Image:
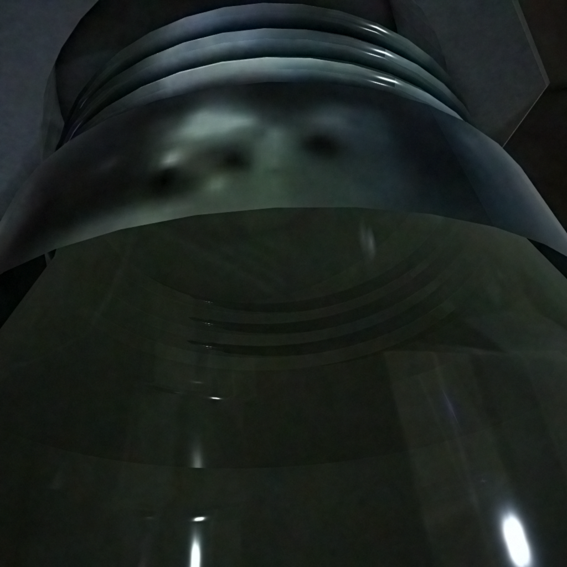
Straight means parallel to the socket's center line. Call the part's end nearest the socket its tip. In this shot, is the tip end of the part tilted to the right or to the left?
It's tilted to the right.
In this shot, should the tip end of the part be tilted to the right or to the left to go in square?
It should be tilted to the left.
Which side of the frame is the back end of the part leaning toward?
Left
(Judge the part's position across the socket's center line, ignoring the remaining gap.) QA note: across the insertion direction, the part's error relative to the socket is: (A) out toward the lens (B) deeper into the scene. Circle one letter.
A
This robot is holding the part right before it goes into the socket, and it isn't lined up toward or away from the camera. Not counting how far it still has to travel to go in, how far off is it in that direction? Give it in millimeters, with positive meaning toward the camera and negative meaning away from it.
+1 mm
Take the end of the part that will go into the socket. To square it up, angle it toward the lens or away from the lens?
Away from the lens
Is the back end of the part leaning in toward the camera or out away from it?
away
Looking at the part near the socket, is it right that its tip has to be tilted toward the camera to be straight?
No
